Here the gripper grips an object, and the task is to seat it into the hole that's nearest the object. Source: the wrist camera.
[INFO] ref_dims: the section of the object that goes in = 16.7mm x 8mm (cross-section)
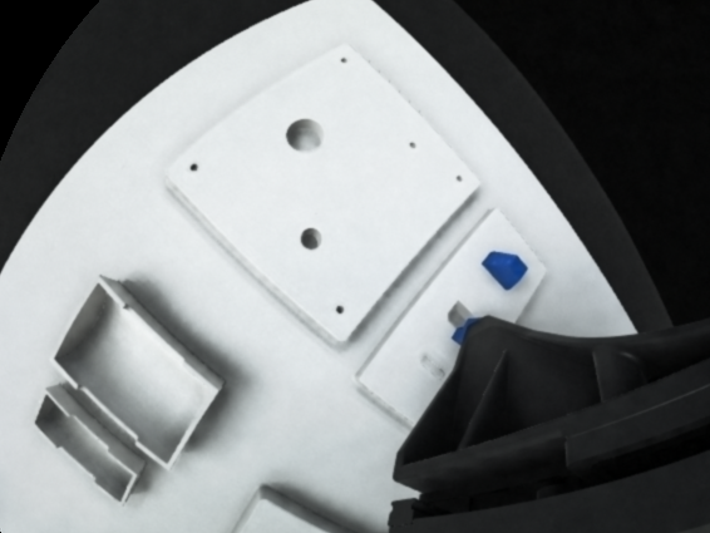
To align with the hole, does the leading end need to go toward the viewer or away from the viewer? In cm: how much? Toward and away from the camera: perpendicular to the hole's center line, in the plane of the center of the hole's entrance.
Away, 0.06 cm
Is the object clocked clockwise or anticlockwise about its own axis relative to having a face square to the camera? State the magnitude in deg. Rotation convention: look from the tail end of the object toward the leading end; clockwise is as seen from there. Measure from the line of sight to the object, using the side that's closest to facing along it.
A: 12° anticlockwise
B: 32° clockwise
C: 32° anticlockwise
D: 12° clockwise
B
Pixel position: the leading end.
(466, 341)
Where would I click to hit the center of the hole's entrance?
(465, 321)
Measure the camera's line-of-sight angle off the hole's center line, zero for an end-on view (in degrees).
33°
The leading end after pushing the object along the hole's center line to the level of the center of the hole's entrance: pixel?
(464, 340)
